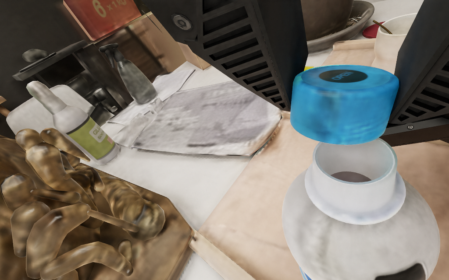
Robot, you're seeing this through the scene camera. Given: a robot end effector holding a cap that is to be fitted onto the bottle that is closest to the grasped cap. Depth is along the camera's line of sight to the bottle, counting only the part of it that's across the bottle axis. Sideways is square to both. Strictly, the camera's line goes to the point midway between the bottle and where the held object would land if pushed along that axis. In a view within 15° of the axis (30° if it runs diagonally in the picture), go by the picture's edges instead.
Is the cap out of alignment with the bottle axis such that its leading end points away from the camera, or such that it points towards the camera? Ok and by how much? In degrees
Towards, 13.5°
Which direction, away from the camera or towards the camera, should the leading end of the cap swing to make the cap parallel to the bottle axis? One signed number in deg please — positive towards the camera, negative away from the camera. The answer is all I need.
-13.5
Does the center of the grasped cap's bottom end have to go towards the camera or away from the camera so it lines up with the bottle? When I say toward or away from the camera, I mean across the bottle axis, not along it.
Towards
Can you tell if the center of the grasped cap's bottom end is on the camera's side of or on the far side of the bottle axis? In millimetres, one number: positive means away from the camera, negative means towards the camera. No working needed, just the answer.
10.6
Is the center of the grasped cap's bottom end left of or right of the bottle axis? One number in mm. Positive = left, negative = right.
5.5
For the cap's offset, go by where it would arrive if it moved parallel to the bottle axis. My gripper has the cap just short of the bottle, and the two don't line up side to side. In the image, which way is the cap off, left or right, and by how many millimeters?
Left, 5.5 mm
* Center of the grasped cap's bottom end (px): x=333, y=121
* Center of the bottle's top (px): x=351, y=156
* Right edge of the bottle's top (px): x=397, y=157
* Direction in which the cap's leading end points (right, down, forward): [0.12, 0.83, 0.54]
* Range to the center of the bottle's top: 8.4 cm
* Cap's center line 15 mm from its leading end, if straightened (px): x=332, y=86
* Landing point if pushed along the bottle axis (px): x=334, y=134
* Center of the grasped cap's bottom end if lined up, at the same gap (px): x=351, y=142
